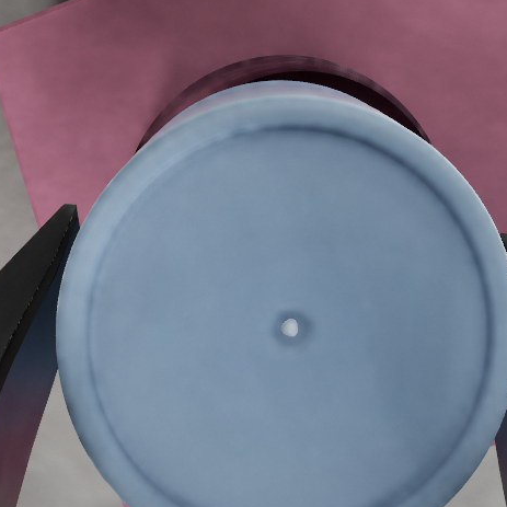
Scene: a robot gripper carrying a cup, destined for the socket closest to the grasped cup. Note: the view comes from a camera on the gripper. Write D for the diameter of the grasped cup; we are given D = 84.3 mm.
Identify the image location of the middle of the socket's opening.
x=281, y=221
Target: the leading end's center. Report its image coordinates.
x=280, y=250
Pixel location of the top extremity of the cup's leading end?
x=281, y=81
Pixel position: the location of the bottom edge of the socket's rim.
x=281, y=394
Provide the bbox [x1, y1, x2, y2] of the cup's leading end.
[110, 81, 449, 425]
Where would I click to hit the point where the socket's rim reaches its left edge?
x=119, y=220
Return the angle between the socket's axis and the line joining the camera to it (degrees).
9°
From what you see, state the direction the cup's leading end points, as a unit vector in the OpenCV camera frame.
[-0.04, 0.09, 1.00]
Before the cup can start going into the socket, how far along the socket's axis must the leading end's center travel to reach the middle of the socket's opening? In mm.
Unclear from nearly end-on: probably 0 to 23 mm. A look from the side would settle it.
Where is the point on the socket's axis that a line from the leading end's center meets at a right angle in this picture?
x=277, y=223
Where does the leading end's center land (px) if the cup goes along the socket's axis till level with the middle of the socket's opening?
x=284, y=247
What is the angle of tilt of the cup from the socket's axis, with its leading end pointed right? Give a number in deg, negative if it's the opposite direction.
-9
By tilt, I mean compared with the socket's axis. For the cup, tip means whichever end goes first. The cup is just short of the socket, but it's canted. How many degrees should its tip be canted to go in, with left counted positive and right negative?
-9°
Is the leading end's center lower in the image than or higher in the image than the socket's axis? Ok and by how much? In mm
Lower, 6.6 mm
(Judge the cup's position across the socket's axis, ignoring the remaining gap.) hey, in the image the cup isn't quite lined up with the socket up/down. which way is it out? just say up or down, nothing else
down
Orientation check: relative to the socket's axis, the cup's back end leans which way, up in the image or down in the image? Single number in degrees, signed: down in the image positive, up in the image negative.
0
